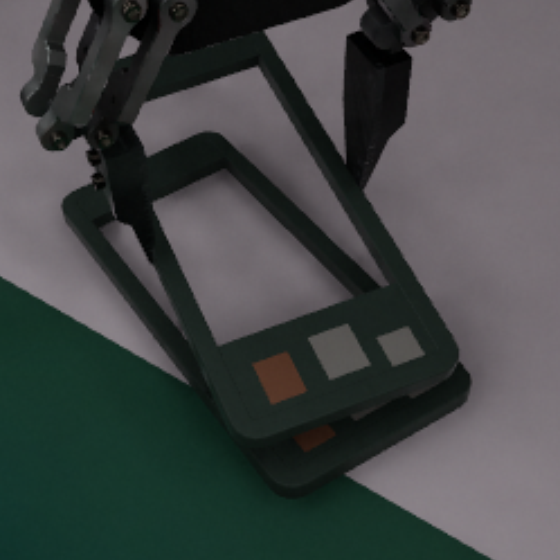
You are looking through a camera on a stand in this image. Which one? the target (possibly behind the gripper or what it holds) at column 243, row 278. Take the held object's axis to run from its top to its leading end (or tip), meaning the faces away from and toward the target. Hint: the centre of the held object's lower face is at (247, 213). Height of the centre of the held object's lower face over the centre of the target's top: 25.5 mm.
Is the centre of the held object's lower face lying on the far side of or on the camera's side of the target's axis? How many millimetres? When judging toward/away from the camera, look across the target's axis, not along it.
Far side, 7.6 mm
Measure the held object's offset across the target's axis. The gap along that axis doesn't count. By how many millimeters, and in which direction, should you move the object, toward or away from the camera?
7.6 mm toward the camera
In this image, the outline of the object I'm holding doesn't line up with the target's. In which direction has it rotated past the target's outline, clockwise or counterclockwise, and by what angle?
Clockwise, 10°.
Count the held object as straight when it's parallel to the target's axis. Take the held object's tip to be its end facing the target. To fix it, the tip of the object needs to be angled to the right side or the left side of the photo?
It needs to be angled to the right side.
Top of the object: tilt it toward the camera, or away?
Away
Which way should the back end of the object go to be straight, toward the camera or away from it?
Away from the camera, by 11°.
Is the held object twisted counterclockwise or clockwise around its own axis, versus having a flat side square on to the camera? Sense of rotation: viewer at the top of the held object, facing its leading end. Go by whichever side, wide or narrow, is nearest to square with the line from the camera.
Counterclockwise
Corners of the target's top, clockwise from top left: (53, 197), (213, 123), (485, 381), (284, 496)
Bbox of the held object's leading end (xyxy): [72, 27, 465, 456]
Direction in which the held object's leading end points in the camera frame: [0.08, 0.52, 0.85]
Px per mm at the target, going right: 2.7
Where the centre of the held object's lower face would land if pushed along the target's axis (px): (250, 263)
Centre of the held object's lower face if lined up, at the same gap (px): (239, 229)
